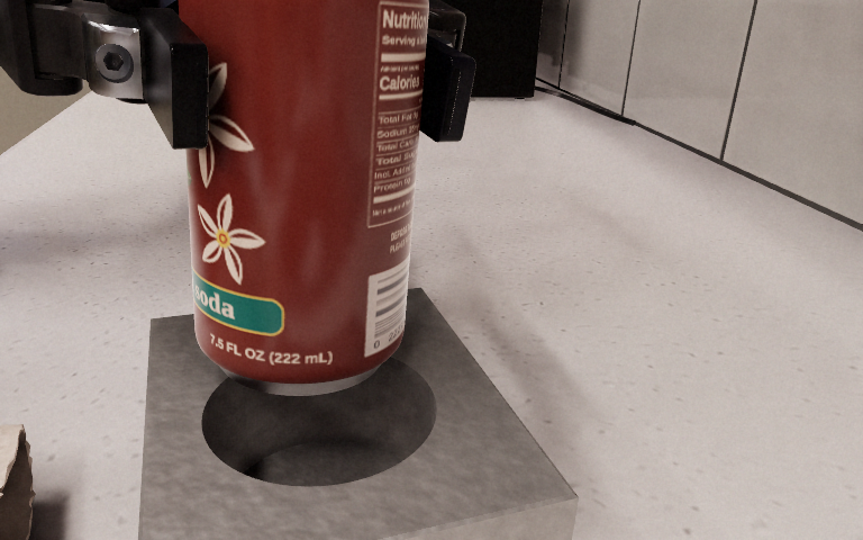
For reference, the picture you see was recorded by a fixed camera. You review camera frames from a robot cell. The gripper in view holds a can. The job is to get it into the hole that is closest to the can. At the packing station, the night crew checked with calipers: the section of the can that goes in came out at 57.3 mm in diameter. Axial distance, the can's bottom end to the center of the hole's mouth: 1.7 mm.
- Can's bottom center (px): (302, 353)
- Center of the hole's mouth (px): (322, 405)
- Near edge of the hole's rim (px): (327, 485)
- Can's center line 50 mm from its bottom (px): (304, 182)
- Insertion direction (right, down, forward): [-0.04, 0.91, 0.41]
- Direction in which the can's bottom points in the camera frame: [-0.08, 0.93, 0.37]
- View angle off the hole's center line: 54°
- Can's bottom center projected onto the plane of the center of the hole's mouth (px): (302, 358)
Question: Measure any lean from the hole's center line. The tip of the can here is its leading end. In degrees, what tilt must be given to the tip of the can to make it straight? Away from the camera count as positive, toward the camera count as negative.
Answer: +2°
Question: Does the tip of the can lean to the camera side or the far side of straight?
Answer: It leans to the camera side, by 2°.
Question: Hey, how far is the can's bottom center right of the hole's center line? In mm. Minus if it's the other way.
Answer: -4.8
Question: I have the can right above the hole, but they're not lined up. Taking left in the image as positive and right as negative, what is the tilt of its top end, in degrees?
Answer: -3°
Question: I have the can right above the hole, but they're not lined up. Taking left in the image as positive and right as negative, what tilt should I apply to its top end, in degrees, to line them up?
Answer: 3°
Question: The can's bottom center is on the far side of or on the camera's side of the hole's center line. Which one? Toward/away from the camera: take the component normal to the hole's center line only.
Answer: Far side
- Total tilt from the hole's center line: 4°
